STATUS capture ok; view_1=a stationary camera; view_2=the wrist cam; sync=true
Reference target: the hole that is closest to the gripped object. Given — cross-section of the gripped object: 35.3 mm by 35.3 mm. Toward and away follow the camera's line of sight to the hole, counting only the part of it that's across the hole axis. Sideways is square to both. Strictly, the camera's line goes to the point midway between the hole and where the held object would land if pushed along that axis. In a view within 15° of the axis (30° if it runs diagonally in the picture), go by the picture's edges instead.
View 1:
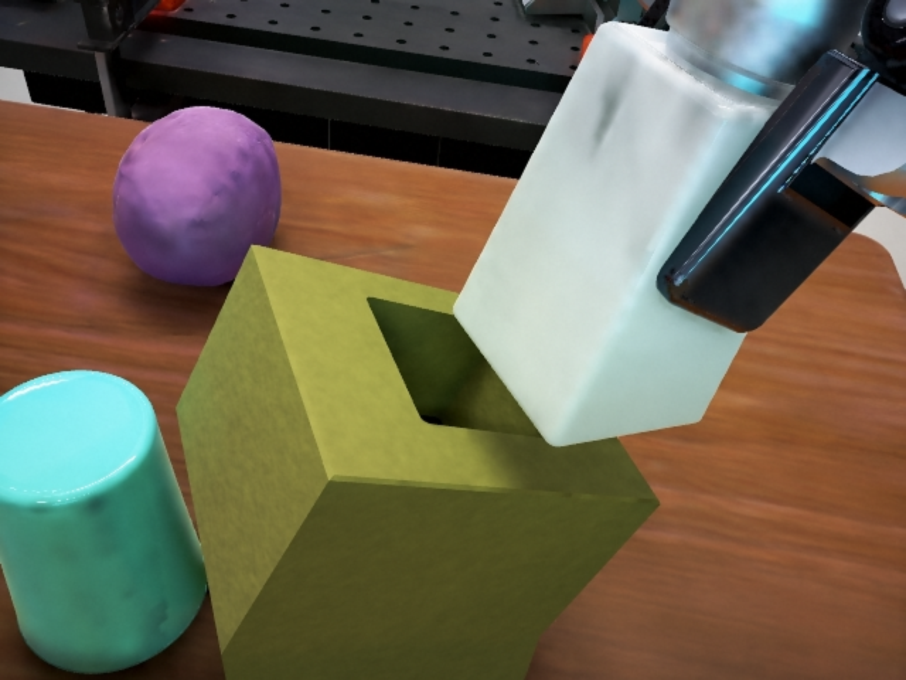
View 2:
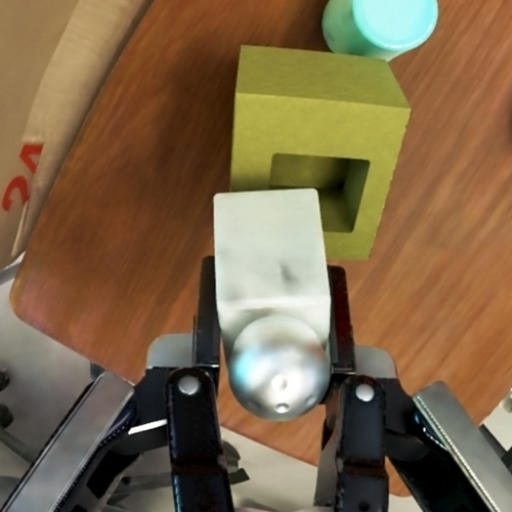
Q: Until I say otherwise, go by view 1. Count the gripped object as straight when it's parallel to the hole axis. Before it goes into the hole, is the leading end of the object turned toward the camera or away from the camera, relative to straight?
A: away
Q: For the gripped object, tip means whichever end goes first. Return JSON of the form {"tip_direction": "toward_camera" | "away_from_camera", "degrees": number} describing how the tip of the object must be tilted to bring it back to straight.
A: {"tip_direction": "toward_camera", "degrees": 8}
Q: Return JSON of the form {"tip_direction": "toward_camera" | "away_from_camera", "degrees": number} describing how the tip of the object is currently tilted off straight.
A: {"tip_direction": "away_from_camera", "degrees": 8}
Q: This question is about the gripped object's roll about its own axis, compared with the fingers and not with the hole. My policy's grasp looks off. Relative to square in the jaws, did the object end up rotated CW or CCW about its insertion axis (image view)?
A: CCW
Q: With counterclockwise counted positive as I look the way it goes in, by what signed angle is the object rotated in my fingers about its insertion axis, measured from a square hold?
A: 9°
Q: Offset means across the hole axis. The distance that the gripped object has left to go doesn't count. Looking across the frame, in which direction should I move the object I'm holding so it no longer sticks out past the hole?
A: To the left.
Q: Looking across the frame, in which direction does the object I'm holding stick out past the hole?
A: To the right.
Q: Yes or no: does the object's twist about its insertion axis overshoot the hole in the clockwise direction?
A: No
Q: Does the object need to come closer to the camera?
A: No.
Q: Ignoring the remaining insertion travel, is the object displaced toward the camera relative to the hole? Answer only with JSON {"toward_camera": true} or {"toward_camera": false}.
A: {"toward_camera": true}
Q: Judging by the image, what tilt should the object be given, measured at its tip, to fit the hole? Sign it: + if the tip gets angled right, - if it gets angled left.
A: -8°
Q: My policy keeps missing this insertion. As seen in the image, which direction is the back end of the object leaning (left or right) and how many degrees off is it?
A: Left, 8 degrees
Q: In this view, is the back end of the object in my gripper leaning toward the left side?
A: Yes
